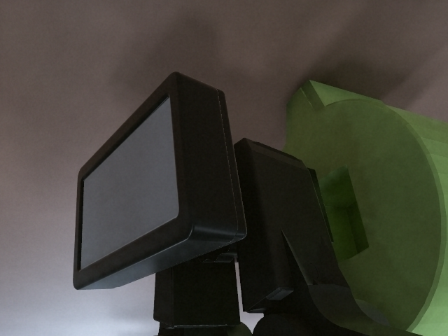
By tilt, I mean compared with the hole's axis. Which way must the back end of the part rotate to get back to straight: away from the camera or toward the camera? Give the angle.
Away from the camera, 16°
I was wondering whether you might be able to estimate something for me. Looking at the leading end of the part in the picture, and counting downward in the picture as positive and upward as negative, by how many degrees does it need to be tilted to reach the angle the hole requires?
-2°
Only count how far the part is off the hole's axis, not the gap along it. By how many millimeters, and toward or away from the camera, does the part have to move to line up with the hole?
7.3 mm toward the camera.
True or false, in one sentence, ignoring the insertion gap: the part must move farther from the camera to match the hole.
False, it must not move farther from the camera.
